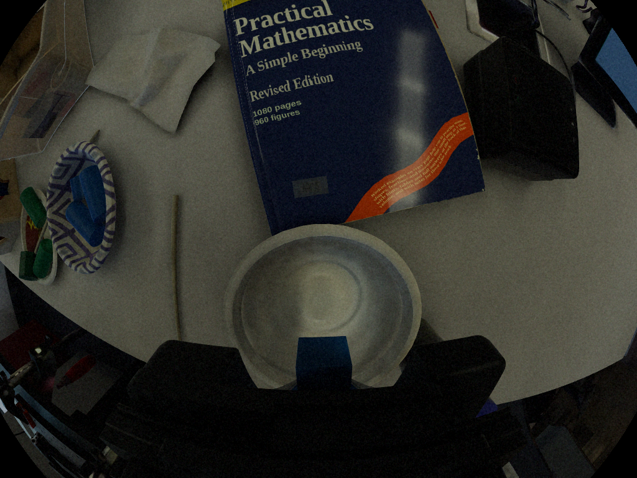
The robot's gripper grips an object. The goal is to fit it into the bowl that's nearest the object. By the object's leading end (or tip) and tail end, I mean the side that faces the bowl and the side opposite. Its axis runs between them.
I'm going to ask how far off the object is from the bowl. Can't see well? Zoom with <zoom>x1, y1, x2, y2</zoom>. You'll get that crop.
<zoom>120, 108, 490, 478</zoom>
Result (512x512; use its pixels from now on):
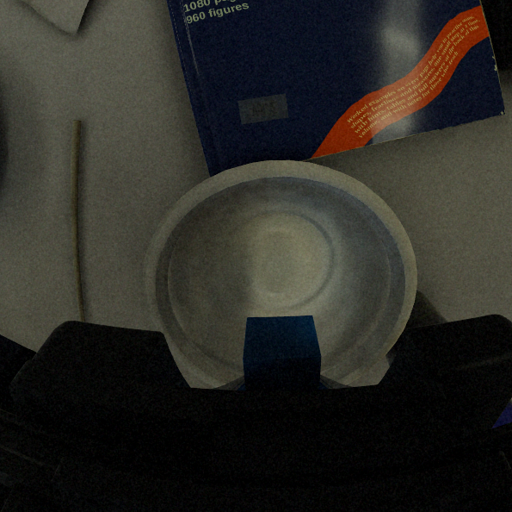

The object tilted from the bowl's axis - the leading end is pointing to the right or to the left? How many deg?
0 degrees

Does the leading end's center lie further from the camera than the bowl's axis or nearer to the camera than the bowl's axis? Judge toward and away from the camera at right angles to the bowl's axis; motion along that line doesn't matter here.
further

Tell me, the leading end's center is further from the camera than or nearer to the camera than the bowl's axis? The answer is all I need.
further

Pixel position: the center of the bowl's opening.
(280, 302)

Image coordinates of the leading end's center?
(280, 365)

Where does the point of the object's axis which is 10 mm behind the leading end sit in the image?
(281, 379)

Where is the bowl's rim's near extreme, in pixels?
(273, 174)

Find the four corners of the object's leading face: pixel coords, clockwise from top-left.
(246, 316), (312, 314), (309, 403), (253, 405)

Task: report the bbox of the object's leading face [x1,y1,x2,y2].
[246, 314, 312, 405]

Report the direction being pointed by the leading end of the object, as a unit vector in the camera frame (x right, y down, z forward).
[-0.02, -0.19, 0.98]

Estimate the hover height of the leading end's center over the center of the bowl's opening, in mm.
31.1 mm

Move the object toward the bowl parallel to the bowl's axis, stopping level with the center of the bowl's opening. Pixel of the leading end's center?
(279, 330)

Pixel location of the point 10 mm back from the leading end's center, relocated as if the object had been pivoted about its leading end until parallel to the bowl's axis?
(281, 378)
